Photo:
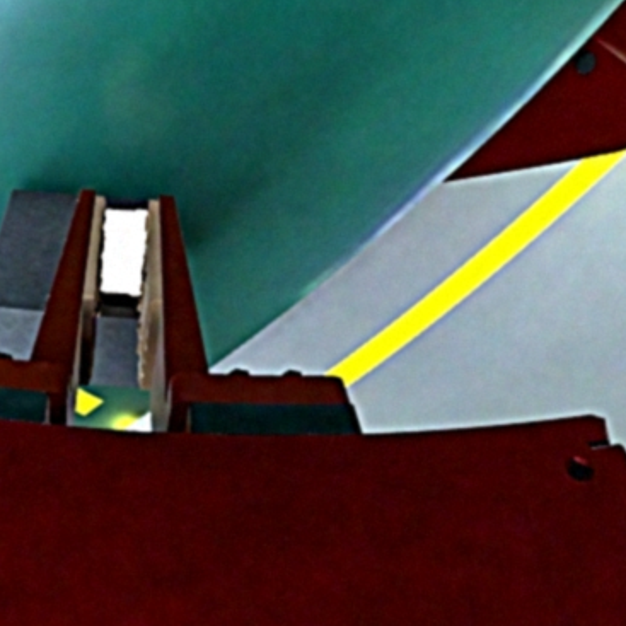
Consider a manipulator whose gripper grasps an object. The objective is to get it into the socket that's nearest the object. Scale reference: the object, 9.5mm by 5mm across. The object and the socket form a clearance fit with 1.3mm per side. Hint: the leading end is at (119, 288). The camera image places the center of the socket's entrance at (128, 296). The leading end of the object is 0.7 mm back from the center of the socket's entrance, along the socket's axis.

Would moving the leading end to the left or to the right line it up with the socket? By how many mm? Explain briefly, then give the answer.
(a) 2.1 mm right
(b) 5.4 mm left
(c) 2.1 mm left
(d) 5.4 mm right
Leading end at (119, 288), socket at (128, 296)
Gap along the axis ≈ 0.7 mm
Pushed straight in, it lands at (119, 290)
Its miss has a component of 8.9 px to the left
Scale that way ≈ 4.23 px/mm
Offset = 8.9 / 4.23 = 2.1 mm
Answer: a
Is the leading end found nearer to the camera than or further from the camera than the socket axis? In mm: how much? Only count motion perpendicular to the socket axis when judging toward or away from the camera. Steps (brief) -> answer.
Leading end at (119, 288), socket at (128, 296)
Gap along the axis ≈ 0.7 mm
Pushed straight in, it lands at (119, 290)
Its miss has a component of 5.7 px further from the camera
Scale that way ≈ 2.75 px/mm
Offset = 5.7 / 2.75 = 2.1 mm
Answer: further, 2.1 mm
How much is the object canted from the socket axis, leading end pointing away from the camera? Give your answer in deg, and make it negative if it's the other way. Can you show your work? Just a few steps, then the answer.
If it were straight, the object would be seen about 49° from end-on
It's seen about 54° from end-on
Its rear end leans 54 - 49 = 5° further from the camera, so its leading end points nearer to the camera
Answer: -5
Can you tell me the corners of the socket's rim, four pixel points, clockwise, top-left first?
(103, 284), (154, 287), (153, 309), (101, 305)
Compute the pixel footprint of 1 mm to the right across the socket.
4.3
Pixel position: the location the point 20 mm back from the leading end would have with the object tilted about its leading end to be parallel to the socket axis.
(125, 220)
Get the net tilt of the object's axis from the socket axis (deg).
4 deg
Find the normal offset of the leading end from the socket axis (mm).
2.9 mm
